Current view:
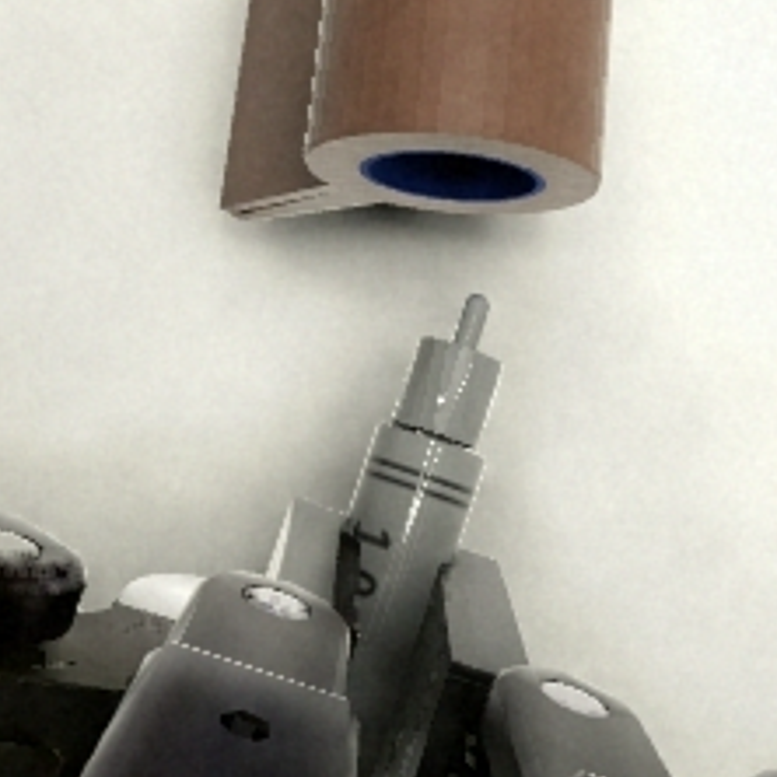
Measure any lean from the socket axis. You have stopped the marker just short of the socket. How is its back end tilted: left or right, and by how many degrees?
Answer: Left, 13°

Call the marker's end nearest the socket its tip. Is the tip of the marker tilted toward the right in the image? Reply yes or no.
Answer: yes

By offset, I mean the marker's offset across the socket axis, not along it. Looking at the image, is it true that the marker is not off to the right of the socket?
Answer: No

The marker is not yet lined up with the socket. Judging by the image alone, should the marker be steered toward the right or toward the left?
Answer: Toward the left

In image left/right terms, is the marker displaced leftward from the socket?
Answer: No

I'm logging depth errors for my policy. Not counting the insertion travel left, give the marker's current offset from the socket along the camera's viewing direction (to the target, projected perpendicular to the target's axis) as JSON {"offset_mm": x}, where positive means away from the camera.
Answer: {"offset_mm": 8}
